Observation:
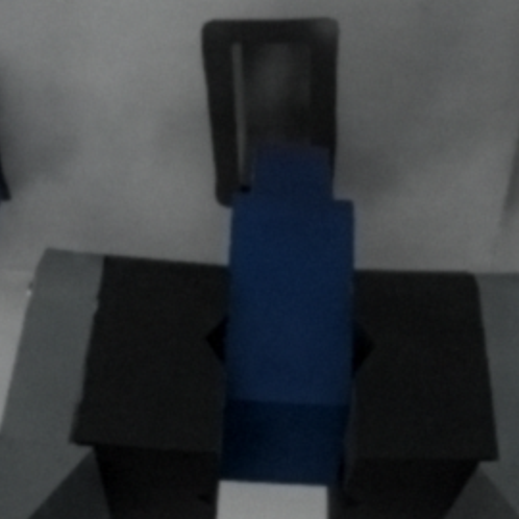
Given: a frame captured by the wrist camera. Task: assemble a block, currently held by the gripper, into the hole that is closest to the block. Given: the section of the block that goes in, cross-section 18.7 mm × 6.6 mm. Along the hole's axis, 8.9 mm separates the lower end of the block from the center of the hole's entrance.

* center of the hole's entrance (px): (272, 122)
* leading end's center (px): (283, 226)
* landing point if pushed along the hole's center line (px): (285, 162)

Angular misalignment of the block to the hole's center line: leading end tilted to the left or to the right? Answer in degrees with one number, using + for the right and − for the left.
-0.6

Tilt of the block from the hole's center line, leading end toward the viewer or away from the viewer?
away

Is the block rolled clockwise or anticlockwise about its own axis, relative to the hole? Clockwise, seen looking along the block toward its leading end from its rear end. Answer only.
clockwise

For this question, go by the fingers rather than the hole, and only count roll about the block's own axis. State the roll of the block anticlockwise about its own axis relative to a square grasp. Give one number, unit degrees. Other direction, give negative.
-0.4

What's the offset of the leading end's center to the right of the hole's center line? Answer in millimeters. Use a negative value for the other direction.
1.4

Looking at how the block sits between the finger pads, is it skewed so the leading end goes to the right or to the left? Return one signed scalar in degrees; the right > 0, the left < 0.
0.2

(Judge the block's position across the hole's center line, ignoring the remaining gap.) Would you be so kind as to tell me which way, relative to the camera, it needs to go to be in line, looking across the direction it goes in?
Toward the camera

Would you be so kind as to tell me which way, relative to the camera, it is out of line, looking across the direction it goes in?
Away from the camera
